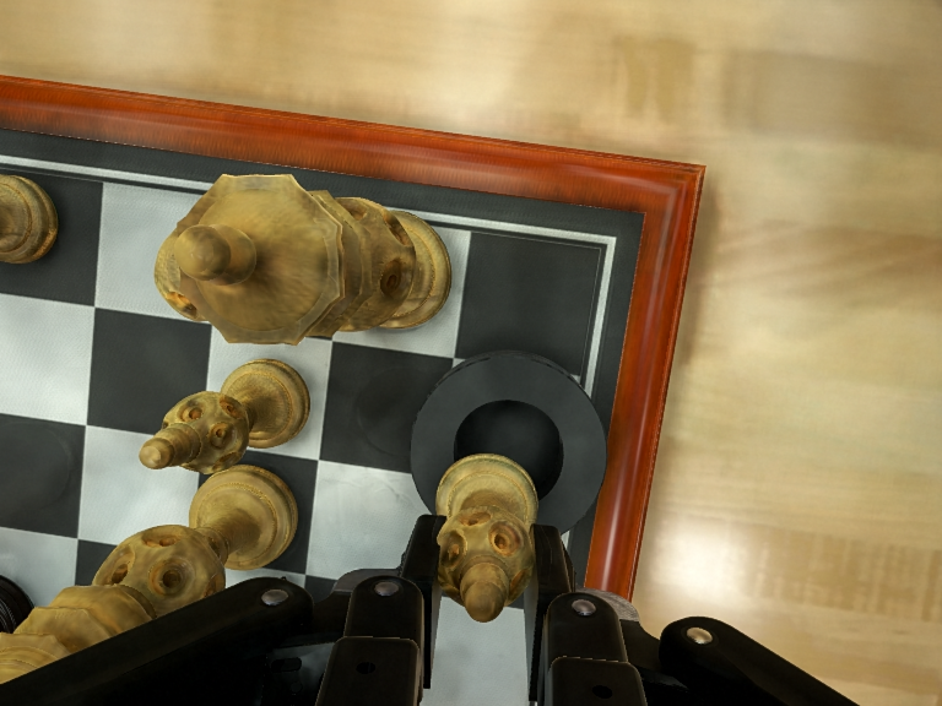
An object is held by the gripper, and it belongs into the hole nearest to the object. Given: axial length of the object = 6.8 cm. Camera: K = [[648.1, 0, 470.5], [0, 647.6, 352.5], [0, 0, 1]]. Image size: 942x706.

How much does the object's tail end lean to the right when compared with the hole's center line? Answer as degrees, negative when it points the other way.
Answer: 1

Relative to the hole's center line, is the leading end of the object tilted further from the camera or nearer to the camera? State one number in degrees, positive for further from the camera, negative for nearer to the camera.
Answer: 3

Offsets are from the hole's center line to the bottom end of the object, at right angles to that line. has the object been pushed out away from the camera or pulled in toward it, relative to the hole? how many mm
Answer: pushed out away from the camera, 11.8 mm
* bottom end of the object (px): [486, 501]
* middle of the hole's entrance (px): [507, 454]
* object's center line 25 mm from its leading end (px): [485, 530]
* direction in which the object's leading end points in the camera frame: [0.03, -0.05, 1.00]
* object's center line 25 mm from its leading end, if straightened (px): [483, 535]
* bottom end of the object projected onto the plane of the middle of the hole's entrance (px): [487, 492]
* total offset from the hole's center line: 13.0 mm
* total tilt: 3 deg
